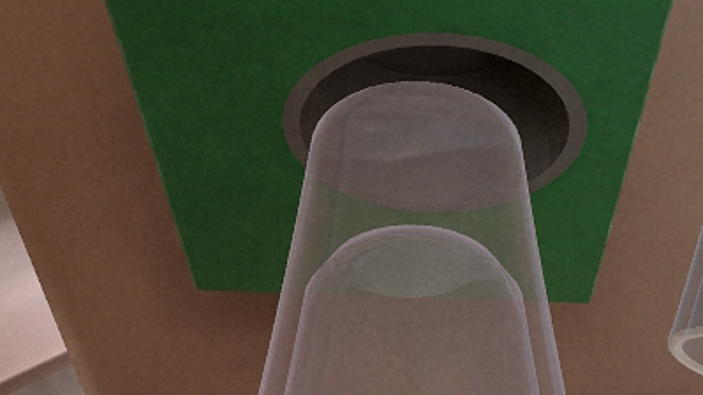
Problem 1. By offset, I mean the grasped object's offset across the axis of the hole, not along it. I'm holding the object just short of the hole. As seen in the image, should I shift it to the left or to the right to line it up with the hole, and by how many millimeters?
To the right, 2.0 mm

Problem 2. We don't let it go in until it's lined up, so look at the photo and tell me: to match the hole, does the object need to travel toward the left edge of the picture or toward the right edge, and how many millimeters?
Toward the right edge, 2.0 mm

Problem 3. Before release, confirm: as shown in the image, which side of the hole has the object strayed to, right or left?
Left

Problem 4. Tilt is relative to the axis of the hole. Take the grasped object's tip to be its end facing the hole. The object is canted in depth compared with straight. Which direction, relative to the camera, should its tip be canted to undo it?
Toward the camera
